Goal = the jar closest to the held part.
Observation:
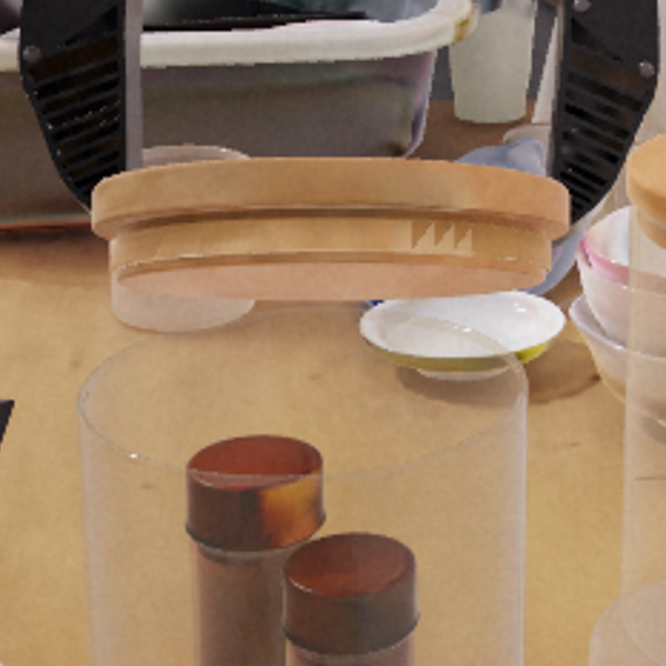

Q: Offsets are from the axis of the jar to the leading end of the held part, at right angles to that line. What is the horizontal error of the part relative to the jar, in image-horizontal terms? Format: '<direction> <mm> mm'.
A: right 6 mm

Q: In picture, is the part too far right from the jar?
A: Yes

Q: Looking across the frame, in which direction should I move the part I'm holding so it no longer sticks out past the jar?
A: To the left.

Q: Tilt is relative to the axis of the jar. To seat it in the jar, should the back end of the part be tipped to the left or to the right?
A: left

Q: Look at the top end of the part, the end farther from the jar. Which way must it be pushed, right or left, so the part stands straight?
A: Left

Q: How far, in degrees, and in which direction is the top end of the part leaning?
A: 2° to the right

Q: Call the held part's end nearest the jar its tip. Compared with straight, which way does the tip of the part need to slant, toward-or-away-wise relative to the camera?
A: Away from the camera

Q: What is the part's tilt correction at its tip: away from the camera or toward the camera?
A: The tip needs 25° away from the camera.

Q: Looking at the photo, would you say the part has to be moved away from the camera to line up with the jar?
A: Yes

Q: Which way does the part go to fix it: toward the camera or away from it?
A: Away from the camera, 10 mm.

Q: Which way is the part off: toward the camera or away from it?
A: Toward the camera, 10 mm.
